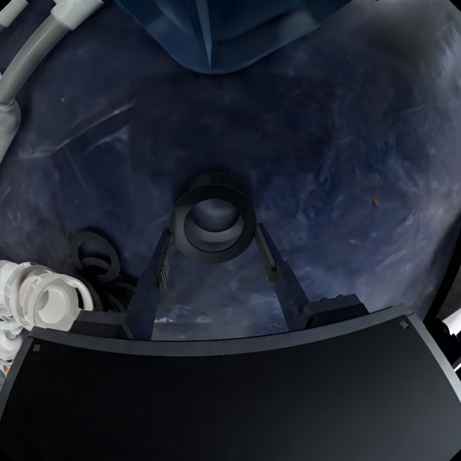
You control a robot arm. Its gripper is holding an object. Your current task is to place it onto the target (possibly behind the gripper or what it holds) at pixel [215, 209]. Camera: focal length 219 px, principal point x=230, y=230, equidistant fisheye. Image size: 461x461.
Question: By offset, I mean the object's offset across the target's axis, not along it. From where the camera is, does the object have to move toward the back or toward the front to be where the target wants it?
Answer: front
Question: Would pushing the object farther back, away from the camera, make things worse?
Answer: Yes
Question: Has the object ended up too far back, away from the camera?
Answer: Yes
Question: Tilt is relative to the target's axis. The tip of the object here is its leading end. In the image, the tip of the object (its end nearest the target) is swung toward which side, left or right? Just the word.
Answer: left
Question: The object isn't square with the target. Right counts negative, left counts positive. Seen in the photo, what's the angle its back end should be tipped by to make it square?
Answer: 5.3°
